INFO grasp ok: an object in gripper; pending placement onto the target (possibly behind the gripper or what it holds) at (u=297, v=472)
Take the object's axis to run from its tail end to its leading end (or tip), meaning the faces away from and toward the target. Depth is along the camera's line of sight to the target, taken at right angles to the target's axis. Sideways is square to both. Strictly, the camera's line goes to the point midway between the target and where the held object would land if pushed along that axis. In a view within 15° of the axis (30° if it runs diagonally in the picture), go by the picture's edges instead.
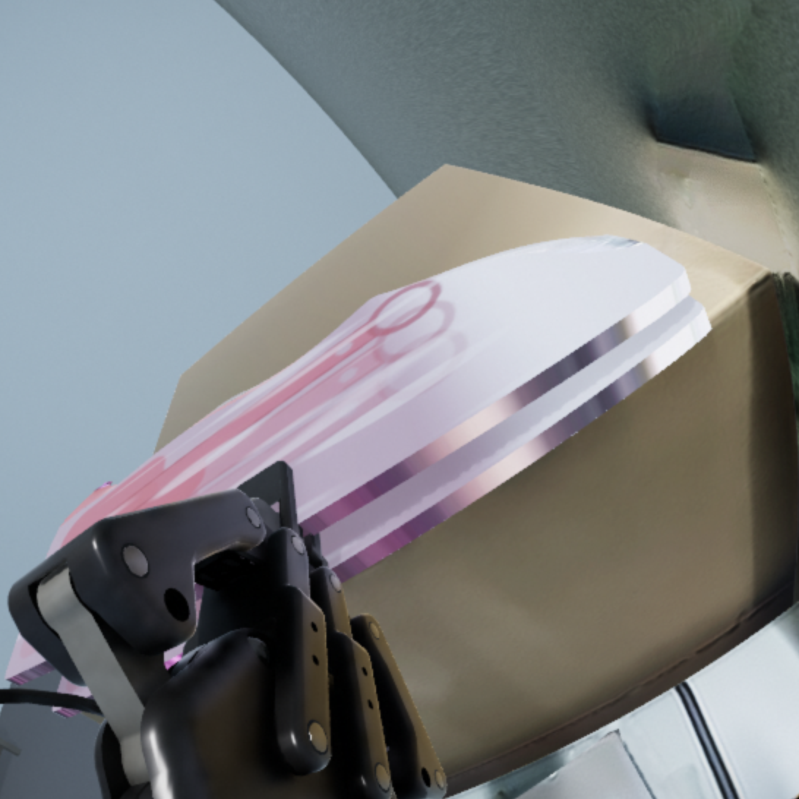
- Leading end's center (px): (270, 448)
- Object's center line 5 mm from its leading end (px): (261, 439)
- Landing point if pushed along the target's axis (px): (296, 474)
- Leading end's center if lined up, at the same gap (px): (271, 446)
